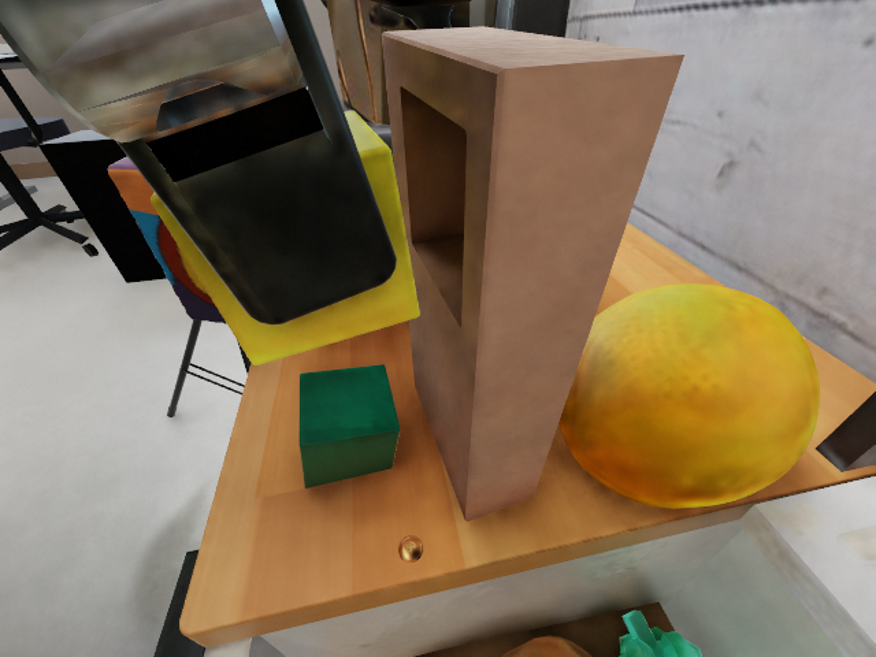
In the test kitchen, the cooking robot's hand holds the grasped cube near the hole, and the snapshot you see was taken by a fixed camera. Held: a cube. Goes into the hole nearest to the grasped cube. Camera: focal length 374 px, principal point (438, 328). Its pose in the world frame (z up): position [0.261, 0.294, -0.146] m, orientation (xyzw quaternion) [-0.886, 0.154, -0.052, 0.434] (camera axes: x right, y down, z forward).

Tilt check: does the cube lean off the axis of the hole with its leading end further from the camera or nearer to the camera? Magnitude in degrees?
1° nearer
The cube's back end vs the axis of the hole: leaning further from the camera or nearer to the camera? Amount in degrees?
1° further
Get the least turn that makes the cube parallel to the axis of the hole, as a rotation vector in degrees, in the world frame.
[0, 4, 0]
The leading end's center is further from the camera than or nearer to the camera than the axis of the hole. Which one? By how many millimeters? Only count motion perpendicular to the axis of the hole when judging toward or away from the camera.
0.2 mm further
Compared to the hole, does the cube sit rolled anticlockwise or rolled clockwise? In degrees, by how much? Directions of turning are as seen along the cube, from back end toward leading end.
2° anticlockwise
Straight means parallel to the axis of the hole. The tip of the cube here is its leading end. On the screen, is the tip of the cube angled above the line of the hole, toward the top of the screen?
Yes
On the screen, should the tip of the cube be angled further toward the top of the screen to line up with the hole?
No
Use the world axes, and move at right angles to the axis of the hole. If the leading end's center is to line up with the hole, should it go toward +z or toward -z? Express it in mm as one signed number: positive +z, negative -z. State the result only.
-0.1
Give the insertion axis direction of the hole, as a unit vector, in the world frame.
[1.00, 0.00, 0.00]
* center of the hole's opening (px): (430, 205)
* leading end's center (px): (387, 211)
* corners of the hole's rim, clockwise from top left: (399, 85), (467, 131), (461, 329), (411, 243)
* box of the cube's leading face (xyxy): [355, 108, 421, 318]
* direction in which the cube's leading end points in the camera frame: [0.94, -0.29, 0.18]
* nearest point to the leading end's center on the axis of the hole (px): (388, 212)
